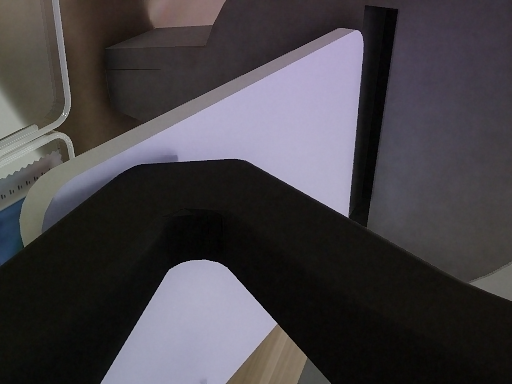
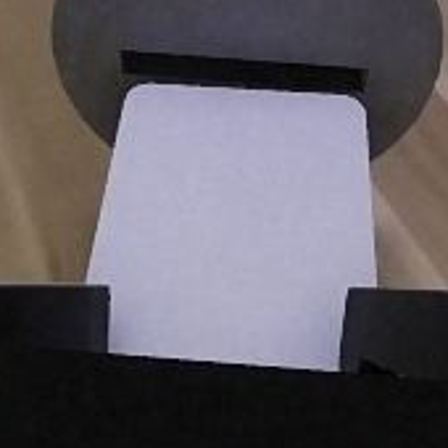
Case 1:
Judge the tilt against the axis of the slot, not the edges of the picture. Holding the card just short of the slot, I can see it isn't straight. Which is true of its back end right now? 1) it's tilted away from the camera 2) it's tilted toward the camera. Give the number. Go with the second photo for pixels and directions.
1
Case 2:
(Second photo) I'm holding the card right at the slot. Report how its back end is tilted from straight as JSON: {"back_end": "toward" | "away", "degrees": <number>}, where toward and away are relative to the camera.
{"back_end": "away", "degrees": 7}
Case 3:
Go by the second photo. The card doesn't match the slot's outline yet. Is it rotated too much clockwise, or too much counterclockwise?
It's rotated too much counterclockwise.
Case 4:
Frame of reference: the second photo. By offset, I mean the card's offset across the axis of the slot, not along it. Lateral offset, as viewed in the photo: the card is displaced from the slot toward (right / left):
Right
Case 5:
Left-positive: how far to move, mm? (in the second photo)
0.8 mm
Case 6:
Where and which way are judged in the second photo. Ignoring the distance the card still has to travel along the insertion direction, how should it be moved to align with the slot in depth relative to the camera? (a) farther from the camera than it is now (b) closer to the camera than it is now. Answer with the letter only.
b
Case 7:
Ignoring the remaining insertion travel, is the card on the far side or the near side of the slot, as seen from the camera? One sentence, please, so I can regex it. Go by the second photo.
It is on the far side.
